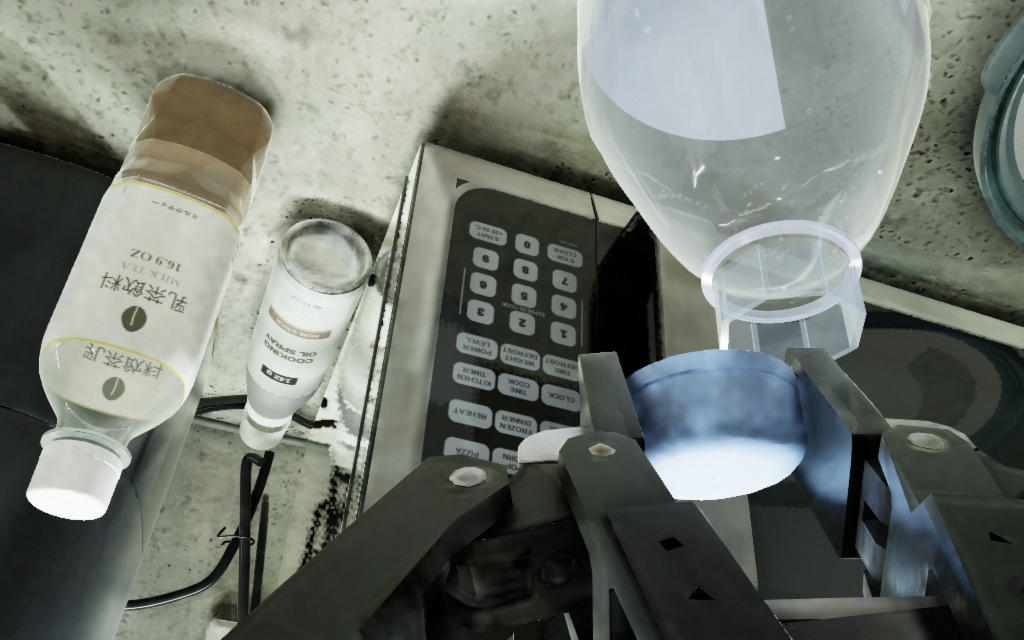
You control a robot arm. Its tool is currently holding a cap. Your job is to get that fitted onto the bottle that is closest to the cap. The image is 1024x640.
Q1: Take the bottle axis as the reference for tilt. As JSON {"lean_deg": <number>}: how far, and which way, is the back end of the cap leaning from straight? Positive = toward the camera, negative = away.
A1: {"lean_deg": -6}

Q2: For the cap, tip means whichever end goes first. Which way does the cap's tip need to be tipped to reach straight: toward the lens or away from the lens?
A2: Away from the lens, by 6°.

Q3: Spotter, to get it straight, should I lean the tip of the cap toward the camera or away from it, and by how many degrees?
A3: Away from the camera, 6°

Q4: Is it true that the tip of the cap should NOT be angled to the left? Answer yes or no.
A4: yes

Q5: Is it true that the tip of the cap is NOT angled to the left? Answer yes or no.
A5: no

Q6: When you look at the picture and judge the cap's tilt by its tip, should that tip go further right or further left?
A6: The tip should go further right.

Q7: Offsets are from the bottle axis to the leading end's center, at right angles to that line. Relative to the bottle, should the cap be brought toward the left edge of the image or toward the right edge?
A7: It should be brought toward the right edge.

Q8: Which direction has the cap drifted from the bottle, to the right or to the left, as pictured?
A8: It has drifted to the left.
